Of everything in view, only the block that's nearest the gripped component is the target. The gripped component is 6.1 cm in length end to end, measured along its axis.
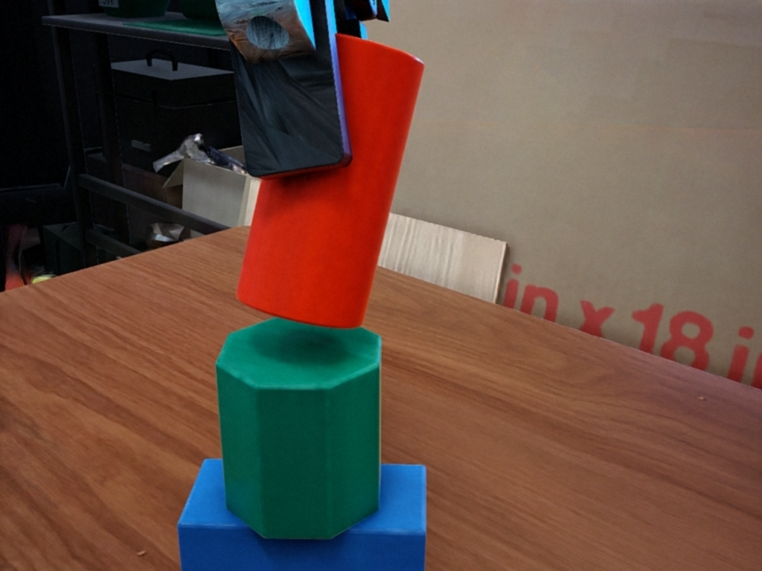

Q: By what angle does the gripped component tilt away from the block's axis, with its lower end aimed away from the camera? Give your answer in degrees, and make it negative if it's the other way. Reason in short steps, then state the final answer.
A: If it were straight, the gripped component would be seen about 67° from end-on
It's seen about 80° from end-on
Its top leans 80 - 67 = 13° farther from the camera, so its lower end points closer to the camera
Answer: -13
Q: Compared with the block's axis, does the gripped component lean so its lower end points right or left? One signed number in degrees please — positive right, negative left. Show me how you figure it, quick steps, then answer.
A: Lower end at (299, 311)
50 mm back along its center line: (349, 95)
If it were straight, that would be at (291, 91)
The difference has a component of 59.4 px right
At about 4.64 px/mm, that's 59.4 / 4.64 = 12.8 mm
Its top leans asin(12.8 / 50) = 15° that way, so its lower end points left
Answer: -15
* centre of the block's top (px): (300, 347)
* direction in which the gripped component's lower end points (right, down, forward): [-0.23, 0.96, 0.12]
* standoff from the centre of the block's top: 9.1 mm
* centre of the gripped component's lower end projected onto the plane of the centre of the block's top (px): (300, 346)
